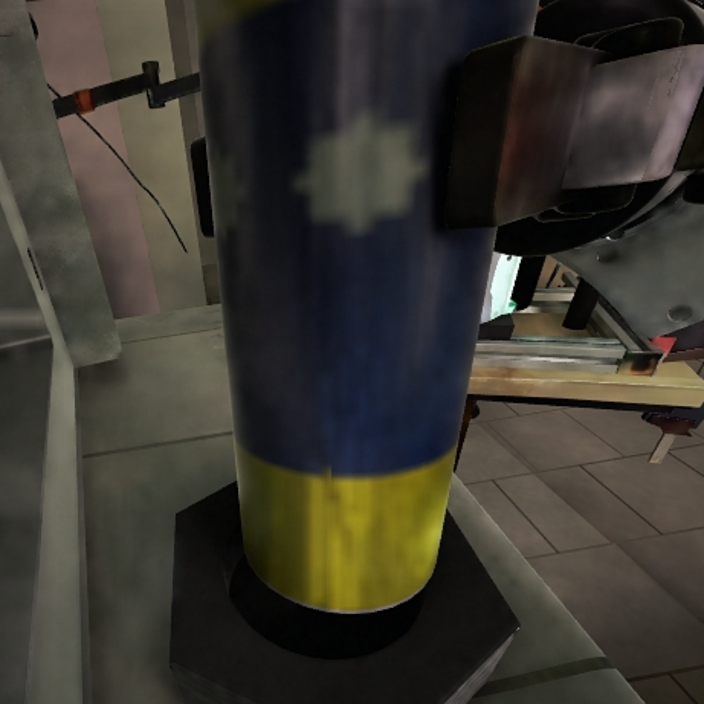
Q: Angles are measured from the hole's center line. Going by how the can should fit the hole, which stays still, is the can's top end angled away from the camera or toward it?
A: The top end is angled 11 degrees away from the camera.
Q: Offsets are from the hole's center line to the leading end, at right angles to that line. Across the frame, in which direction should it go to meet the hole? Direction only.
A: left
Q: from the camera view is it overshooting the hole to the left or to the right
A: to the right
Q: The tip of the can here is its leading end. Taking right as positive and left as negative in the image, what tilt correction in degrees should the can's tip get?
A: -2°
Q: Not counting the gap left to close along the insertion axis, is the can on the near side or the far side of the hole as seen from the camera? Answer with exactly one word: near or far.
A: far
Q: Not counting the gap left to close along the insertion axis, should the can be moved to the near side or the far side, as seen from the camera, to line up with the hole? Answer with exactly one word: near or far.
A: near
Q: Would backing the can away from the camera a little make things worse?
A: Yes
